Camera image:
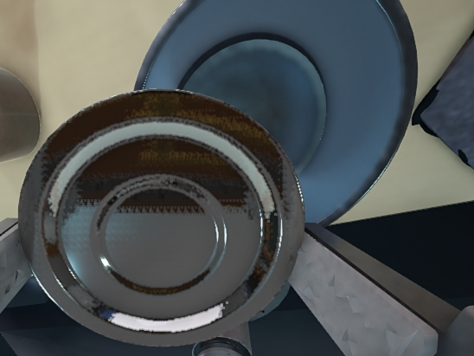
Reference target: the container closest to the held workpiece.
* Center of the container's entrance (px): (251, 136)
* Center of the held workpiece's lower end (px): (159, 241)
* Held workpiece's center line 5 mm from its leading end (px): (158, 249)
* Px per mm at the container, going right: 3.9

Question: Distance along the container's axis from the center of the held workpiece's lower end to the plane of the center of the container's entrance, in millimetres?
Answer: Hard to tell when looking along the axis: roughly 11 to 22 mm. A side view would help.
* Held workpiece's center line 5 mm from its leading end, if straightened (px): (155, 249)
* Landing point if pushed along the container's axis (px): (168, 222)

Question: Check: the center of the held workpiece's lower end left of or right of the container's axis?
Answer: Left

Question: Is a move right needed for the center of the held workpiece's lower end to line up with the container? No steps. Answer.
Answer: Yes

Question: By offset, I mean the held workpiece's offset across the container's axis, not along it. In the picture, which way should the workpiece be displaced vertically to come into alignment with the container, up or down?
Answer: Up

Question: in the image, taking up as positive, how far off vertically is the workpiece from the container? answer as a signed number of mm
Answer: -27.2 mm

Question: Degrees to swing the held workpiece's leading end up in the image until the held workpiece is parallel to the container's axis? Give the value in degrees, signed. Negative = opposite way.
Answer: -1

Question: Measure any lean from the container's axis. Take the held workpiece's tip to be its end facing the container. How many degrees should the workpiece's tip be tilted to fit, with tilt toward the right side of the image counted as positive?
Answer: 12°
